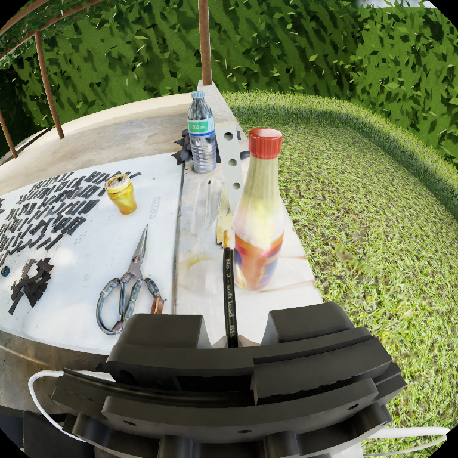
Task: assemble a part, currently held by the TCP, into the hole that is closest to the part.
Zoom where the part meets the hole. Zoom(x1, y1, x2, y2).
zoom(180, 130, 340, 290)
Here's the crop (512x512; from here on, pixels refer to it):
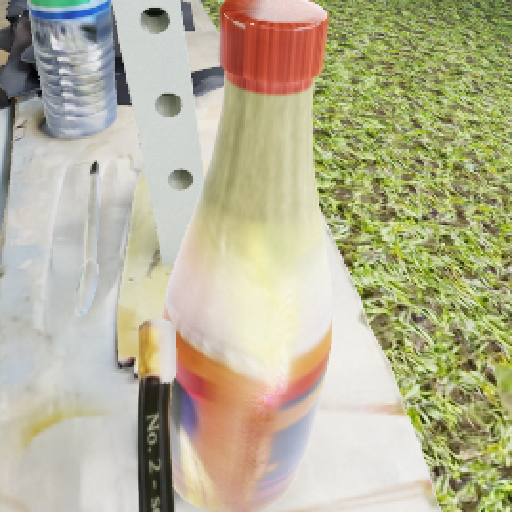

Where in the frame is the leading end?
(156,328)

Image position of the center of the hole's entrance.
(168,105)

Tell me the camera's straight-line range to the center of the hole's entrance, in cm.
33.8 cm

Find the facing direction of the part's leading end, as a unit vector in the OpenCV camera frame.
[-0.03, -0.75, 0.66]

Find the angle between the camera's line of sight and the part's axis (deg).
50

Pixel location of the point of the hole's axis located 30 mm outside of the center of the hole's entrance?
(170,134)

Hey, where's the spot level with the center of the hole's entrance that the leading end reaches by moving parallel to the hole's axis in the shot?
(152,105)

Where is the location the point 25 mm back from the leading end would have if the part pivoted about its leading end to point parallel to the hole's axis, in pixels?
(157,389)

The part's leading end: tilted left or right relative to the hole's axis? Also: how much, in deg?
1° left

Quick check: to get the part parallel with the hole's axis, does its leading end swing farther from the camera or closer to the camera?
farther

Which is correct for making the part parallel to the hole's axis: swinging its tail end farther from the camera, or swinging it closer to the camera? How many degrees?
4° closer
